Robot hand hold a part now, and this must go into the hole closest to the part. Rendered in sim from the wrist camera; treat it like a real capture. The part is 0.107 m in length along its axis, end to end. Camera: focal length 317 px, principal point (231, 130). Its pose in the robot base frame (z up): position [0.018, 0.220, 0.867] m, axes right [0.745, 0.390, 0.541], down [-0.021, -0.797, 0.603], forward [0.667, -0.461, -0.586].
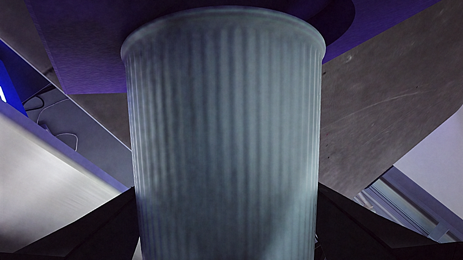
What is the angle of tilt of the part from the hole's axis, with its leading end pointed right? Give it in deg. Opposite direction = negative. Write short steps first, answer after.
Leading end at (222, 59)
50 mm back along its center line: (225, 177)
If it were straight, that would be at (238, 176)
The difference has a component of 11.9 px left
At about 2.48 px/mm, that's 11.9 / 2.48 = 4.8 mm
Its tail end leans asin(4.8 / 50) = 6° that way, so its leading end points right
Answer: 6
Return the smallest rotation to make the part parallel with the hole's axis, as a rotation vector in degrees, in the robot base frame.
[-1, 5, 4]
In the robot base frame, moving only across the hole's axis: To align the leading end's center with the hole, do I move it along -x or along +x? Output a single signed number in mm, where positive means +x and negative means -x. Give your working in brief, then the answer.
Move right ≈ 10.0 mm, along [0.71, 0.51, 0.48]
Move farther from the camera ≈ 1.0 mm, along [0.70, -0.52, -0.49]
x: 10.0 × 0.71 + 1.0 × 0.7 = 7.8 mm
Answer: 7.8
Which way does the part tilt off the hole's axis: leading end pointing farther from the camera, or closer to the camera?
Farther
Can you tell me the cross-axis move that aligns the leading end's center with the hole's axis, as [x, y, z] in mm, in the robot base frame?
[7.8, 4.6, 4.3]
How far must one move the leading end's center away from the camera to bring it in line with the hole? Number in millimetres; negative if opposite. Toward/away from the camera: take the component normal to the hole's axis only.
1.0
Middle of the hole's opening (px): (244, 42)
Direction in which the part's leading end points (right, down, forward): [-0.03, -0.98, 0.17]
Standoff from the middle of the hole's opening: 6.1 mm
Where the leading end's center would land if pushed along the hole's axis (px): (221, 45)
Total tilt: 7°
